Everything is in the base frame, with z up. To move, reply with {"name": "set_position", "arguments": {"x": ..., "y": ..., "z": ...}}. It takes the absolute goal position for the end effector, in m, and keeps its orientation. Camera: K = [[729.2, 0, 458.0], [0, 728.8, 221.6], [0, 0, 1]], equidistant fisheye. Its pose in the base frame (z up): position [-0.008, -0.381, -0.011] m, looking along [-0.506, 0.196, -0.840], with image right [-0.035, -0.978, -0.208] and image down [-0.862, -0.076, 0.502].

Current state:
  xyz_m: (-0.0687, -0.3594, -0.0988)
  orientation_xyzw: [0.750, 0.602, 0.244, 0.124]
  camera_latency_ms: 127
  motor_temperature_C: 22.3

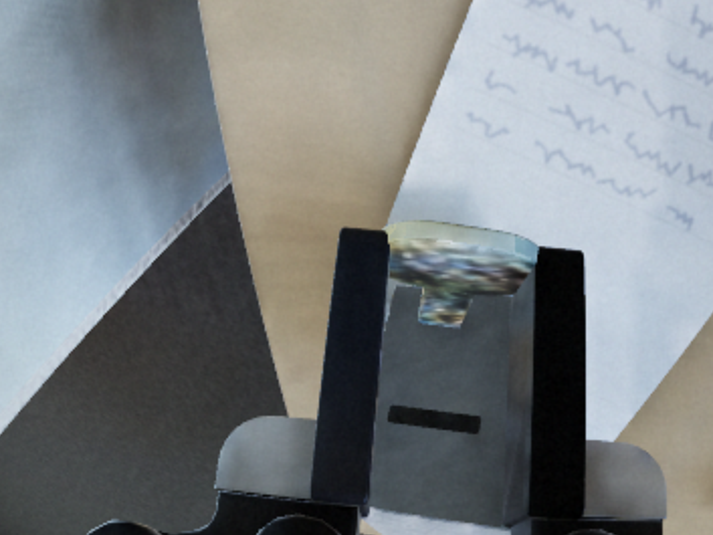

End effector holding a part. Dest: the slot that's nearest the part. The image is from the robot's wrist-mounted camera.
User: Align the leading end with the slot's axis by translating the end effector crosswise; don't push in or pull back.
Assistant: {"name": "set_position", "arguments": {"x": -0.0743, "y": -0.3564, "z": -0.0872}}
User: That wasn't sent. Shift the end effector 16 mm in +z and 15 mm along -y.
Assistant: {"name": "set_position", "arguments": {"x": -0.0687, "y": -0.3744, "z": -0.0828}}
